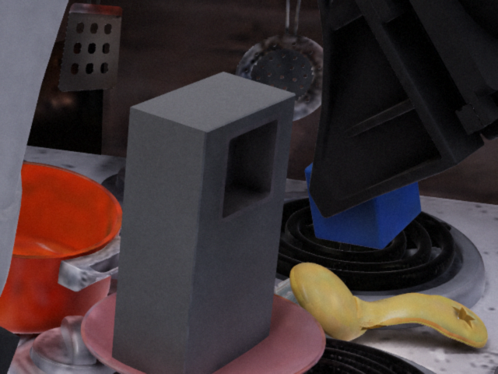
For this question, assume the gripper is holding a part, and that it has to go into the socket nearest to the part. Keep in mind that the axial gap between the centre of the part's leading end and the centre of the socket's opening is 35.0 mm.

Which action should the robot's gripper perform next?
Swing the part's back end 8 deg down in the image and 5 deg farther from the camera, pivoting on its leading end. Roll it 12 deg clockwise, as seen from its back end. Move the part 3.3 mm down in the image and 1.6 mm farther from the camera. Then slide it straight in.
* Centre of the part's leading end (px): [329, 185]
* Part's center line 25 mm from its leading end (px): [388, 194]
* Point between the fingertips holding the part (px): [338, 188]
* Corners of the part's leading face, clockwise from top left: [302, 169], [345, 132], [355, 200], [313, 238]
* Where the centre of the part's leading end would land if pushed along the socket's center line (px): [251, 159]
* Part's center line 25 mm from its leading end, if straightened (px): [388, 204]
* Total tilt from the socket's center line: 9 deg
